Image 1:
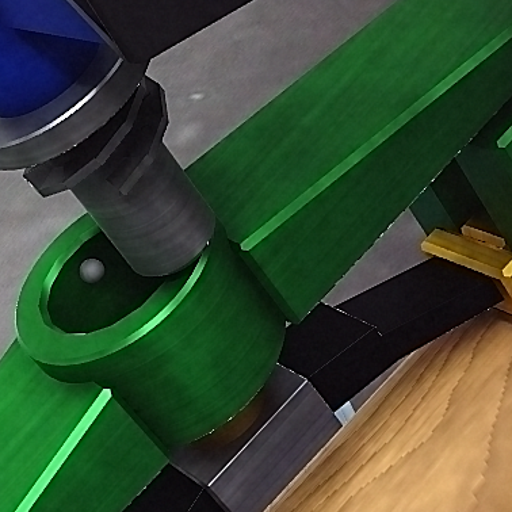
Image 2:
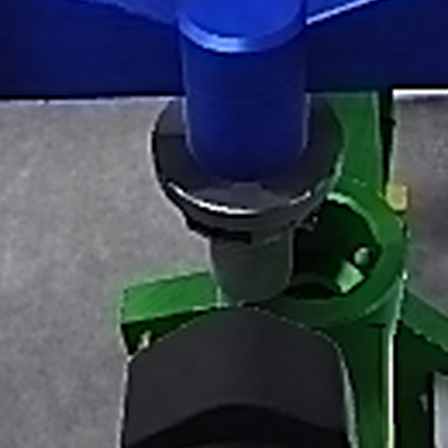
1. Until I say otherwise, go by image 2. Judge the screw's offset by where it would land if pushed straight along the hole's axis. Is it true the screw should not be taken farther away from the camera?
No
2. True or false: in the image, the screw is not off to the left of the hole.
False
